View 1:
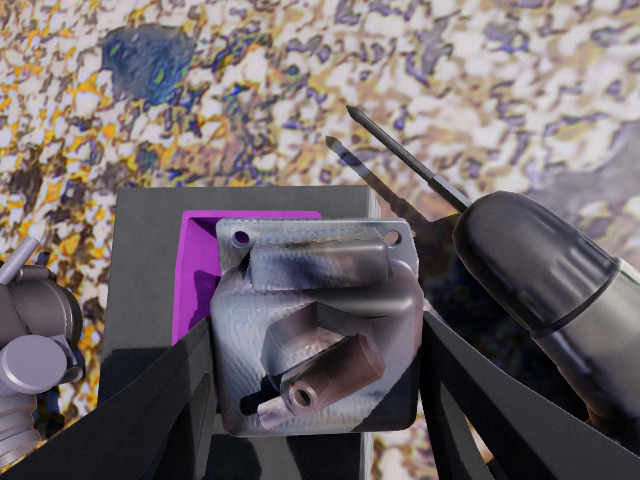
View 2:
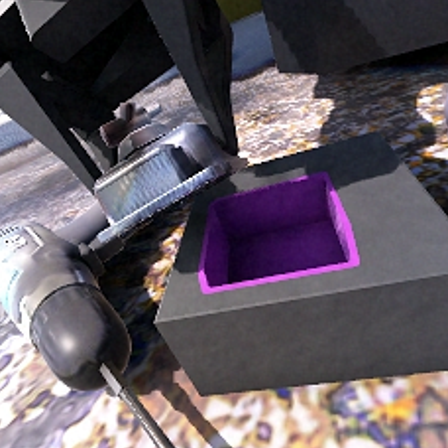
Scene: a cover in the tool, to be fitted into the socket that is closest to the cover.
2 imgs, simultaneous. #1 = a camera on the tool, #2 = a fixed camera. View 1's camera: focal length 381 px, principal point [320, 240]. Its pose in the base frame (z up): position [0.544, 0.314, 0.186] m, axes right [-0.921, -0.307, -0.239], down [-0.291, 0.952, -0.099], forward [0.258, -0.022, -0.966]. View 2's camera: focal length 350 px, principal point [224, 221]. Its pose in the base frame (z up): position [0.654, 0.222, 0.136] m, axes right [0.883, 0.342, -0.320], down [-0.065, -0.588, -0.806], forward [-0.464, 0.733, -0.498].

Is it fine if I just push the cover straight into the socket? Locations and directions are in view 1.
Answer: No. Tilt the cover's tail end 25° toward the top of the picture and 8° away from the viewer, pivoting on its leading end. Shift the cover 12 mm toward the top of the picture and 31 mm away from the viewer. Then slide it straight in.
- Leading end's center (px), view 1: [320, 323]
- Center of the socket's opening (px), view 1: [248, 306]
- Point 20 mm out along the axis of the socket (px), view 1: [223, 311]
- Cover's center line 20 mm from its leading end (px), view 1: [321, 361]
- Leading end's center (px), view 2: [184, 202]
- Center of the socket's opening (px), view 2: [268, 224]
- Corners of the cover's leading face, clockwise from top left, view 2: [92, 253], [219, 179], [253, 164], [163, 216]
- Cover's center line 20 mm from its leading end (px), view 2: [161, 163]
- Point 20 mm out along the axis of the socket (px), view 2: [256, 186]
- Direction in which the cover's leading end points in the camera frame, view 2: [0.49, 0.87, 0.08]
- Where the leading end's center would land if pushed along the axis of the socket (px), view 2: [200, 238]
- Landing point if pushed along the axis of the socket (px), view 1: [333, 317]
